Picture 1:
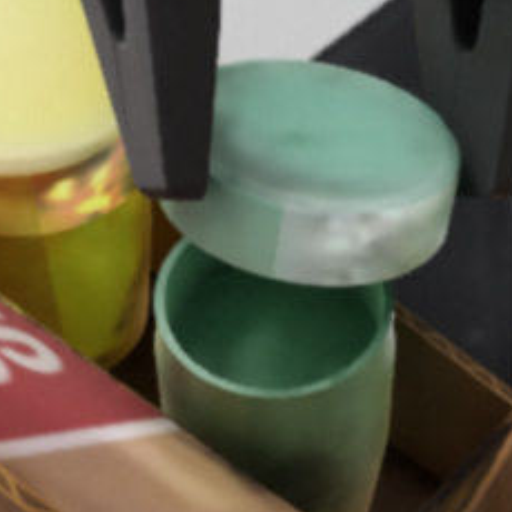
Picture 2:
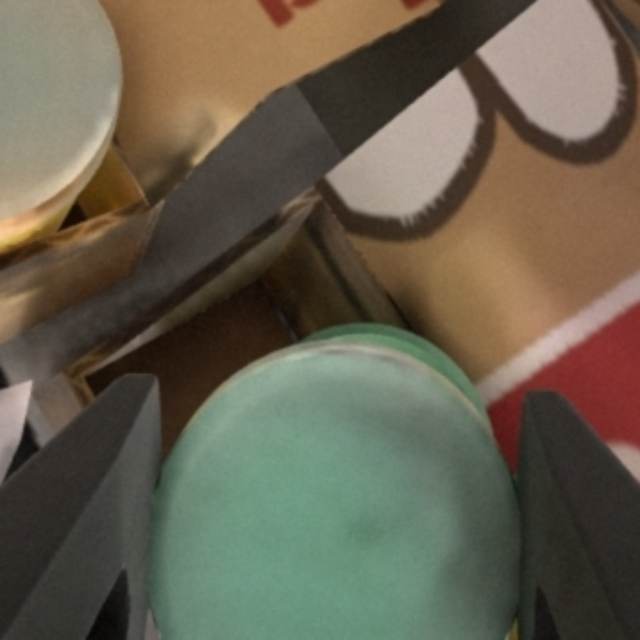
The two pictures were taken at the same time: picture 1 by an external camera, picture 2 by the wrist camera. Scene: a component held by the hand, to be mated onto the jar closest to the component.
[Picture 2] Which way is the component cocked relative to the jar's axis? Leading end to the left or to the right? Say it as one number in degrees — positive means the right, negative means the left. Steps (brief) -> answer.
Leading end at (336, 523)
10 mm back along its center line: (335, 554)
If it were straight, that would be at (364, 515)
The difference has a component of 27.4 px to the left
At about 12.35 px/mm, that's 27.4 / 12.35 = 2.2 mm
Its back end leans asin(2.2 / 10) = 13° that way, so its leading end points to the right
Answer: 13
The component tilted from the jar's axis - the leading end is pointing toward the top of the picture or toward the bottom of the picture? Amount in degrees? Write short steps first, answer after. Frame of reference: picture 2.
Leading end at (336, 523)
10 mm back along its center line: (335, 554)
If it were straight, that would be at (364, 515)
The difference has a component of 39.3 px toward the bottom of the picture
At about 13.77 px/mm, that's 39.3 / 13.77 = 2.9 mm
Its back end leans asin(2.9 / 10) = 17° that way, so its leading end points toward the top of the picture
Answer: up, 17°
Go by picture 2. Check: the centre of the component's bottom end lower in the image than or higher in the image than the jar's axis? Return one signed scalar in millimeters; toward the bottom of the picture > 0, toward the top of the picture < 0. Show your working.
Leading end at (336, 523), jar at (369, 460)
Gap along the axis ≈ 7.5 mm
Pushed straight on, it lands at (318, 528)
Its miss has a component of 69.3 px toward the bottom of the picture
Scale that way ≈ 11.69 px/mm
Offset = 69.3 / 11.69 = 5.9 mm
Answer: 5.9
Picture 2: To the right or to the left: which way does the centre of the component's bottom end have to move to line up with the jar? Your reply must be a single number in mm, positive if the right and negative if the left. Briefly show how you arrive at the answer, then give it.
Leading end at (336, 523), jar at (369, 460)
Gap along the axis ≈ 7.5 mm
Pushed straight on, it lands at (318, 528)
Its miss has a component of 49.5 px to the left
Scale that way ≈ 10.63 px/mm
Offset = 49.5 / 10.63 = 4.7 mm
Answer: 4.7
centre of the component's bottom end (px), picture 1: (303, 202)
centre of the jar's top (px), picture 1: (274, 297)
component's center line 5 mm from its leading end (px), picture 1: (310, 162)
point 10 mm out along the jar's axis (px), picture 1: (273, 240)
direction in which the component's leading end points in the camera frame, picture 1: [-0.22, 0.78, 0.58]
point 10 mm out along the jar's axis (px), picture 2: (396, 448)
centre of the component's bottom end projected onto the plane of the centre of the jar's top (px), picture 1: (303, 245)
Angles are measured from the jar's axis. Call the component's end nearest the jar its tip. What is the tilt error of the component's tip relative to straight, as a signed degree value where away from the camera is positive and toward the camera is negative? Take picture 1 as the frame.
-19°
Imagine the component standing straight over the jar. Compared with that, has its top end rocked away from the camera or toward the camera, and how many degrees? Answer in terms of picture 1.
Away from the camera, 19 degrees.
